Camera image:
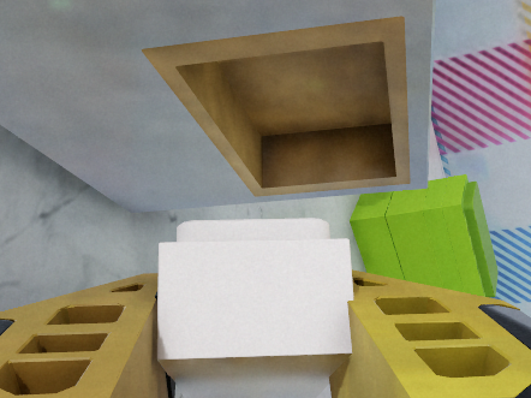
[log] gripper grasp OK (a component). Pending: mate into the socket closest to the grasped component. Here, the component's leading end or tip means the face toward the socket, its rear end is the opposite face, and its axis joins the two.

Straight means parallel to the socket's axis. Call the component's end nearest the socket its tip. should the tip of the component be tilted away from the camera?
no
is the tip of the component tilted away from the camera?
yes
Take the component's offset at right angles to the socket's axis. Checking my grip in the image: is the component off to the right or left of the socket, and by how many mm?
Left, 12.5 mm
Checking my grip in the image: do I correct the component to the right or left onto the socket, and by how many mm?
Right, 12.5 mm
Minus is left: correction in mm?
12.5 mm
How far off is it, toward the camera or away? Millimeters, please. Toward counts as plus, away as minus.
-7.9 mm
